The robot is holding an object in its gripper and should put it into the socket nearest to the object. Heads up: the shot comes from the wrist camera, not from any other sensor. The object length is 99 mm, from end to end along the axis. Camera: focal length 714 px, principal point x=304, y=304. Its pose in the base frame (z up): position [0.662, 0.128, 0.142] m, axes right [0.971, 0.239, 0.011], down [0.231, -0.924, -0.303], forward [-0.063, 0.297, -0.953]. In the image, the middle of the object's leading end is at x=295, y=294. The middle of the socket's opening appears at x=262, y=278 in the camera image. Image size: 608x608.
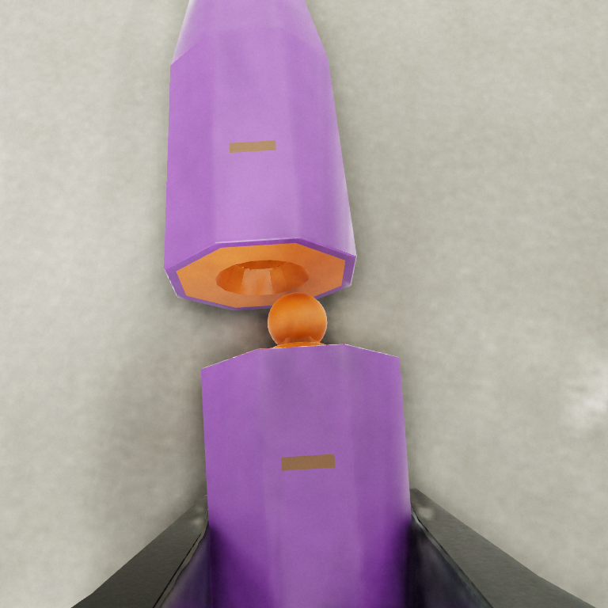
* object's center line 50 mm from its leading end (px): x=313, y=580
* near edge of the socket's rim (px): x=260, y=260
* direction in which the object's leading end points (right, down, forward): [-0.06, -0.94, 0.33]
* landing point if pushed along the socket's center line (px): x=294, y=280
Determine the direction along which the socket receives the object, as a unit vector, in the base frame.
[-0.31, 0.95, -0.02]
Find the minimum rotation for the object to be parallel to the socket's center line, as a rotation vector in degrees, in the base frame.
[1, 0, 1]
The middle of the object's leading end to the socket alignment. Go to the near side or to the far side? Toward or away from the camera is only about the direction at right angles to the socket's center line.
near side
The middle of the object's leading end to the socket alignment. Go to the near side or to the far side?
near side
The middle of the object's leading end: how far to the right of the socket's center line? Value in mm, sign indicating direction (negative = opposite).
6
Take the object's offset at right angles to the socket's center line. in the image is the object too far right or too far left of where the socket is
too far right
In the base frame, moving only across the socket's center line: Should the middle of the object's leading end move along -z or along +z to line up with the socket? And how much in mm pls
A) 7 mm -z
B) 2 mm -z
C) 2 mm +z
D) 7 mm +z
C
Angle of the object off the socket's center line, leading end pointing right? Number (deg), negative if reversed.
1
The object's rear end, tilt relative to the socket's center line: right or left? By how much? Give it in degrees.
left, 1°
